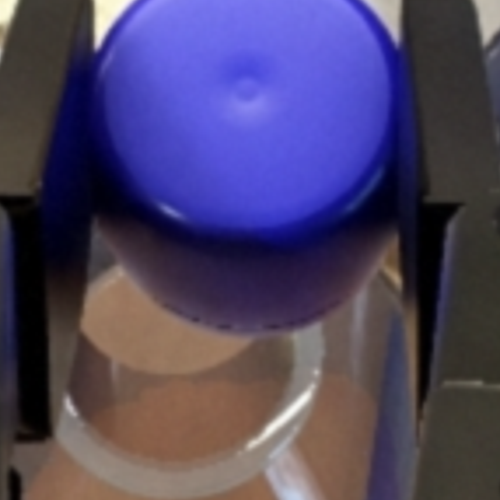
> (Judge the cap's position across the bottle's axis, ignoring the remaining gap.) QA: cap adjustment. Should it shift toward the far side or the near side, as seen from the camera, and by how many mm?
Far side, 2 mm
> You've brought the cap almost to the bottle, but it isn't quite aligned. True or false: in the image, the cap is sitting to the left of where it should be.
False
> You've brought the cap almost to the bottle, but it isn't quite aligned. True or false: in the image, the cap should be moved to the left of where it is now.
True
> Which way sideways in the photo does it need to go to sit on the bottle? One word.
left
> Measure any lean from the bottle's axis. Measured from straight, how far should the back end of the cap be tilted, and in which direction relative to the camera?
5.8°, away from the camera
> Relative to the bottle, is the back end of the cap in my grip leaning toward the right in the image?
No
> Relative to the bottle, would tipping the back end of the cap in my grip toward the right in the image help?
Yes
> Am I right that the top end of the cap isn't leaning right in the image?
Yes
